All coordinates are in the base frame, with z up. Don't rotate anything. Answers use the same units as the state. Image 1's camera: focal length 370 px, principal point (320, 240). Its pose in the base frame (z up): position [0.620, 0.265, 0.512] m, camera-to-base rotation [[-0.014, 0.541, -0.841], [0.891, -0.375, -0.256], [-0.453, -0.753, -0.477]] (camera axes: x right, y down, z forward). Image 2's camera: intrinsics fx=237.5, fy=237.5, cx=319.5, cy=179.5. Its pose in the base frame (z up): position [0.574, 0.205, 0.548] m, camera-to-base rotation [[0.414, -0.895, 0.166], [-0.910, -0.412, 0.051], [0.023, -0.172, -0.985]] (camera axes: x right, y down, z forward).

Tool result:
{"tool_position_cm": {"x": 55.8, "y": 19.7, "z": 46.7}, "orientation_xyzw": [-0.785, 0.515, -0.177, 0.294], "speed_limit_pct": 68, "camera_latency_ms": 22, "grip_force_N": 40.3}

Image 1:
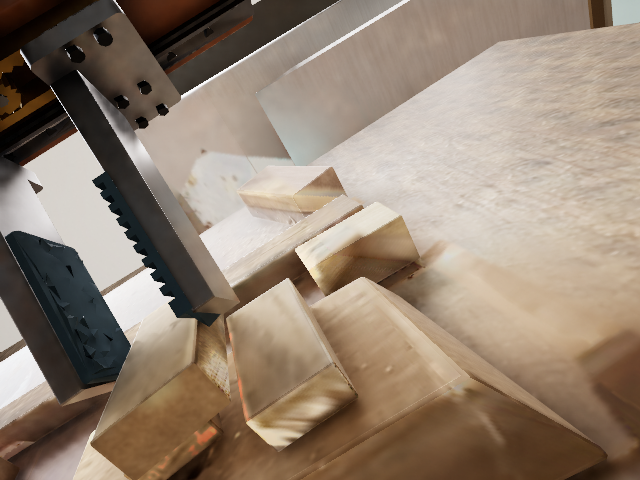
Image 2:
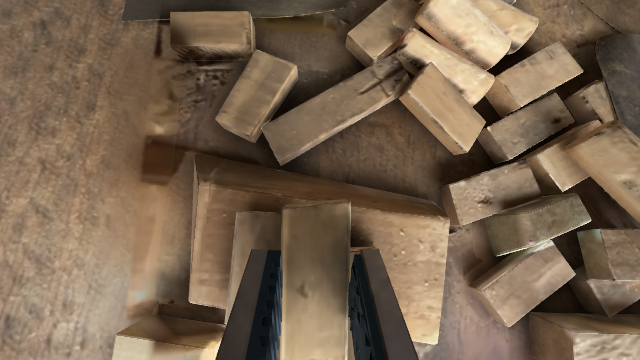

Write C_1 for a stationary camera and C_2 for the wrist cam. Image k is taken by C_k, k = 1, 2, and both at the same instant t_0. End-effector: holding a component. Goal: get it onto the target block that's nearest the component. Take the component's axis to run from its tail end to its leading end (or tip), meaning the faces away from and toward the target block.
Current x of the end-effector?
55.8

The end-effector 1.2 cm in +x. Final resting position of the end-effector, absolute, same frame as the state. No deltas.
{"x": 57.0, "y": 19.7, "z": 46.7}

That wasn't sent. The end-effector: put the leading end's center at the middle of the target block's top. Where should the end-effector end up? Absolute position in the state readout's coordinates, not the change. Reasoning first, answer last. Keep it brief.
Now at {"x": 55.8, "y": 19.7, "z": 46.7}
Move by {"x": -0.9, "y": 1.9, "z": -0.6}
x: 55.8 - 0.9 = 54.9
y: 19.7 + 1.9 = 21.6
z: 46.7 - 0.6 = 46.1
Final answer: {"x": 54.9, "y": 21.6, "z": 46.1}
